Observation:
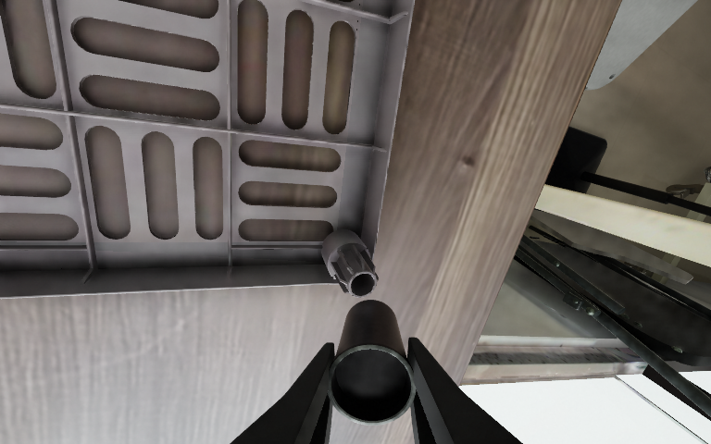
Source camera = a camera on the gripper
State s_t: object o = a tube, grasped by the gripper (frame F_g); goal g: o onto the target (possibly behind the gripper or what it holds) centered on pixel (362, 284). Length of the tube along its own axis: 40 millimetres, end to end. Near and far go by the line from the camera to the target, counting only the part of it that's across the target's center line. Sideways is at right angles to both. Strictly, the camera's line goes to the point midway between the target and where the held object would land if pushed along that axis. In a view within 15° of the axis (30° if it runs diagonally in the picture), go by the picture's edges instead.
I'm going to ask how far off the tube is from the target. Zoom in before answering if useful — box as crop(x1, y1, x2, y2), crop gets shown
crop(260, 200, 500, 440)
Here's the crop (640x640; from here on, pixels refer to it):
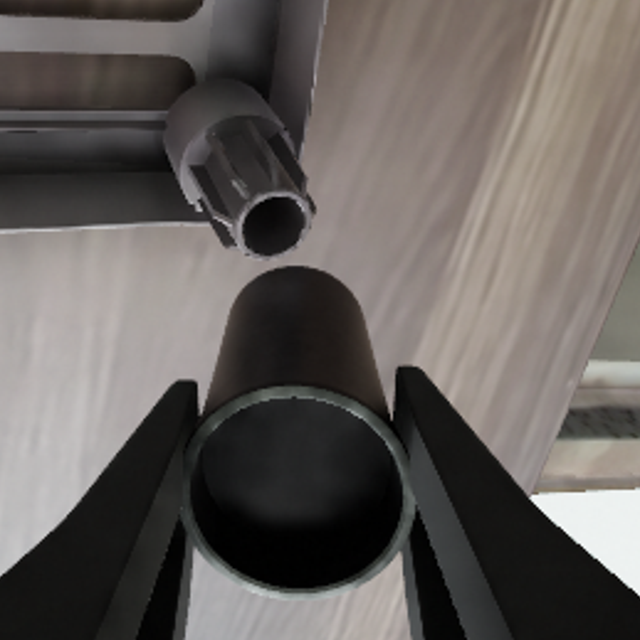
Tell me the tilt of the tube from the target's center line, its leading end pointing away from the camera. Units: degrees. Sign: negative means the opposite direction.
19
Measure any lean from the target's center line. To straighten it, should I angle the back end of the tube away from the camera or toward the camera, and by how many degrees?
Away from the camera, 19 degrees
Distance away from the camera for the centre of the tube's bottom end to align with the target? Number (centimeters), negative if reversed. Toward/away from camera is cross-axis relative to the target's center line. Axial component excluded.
-1.14
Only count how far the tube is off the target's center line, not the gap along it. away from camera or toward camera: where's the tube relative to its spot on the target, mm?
away from camera, 11.4 mm
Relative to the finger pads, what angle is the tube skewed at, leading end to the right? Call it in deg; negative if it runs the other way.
0
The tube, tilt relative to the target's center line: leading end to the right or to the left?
right
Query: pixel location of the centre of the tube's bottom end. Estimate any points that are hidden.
[296, 326]
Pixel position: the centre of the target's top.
[273, 225]
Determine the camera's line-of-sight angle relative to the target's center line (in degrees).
37 degrees
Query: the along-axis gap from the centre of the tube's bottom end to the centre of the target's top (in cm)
1.14 cm
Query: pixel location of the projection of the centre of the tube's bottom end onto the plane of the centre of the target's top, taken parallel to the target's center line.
[274, 286]
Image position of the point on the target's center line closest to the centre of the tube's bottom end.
[296, 262]
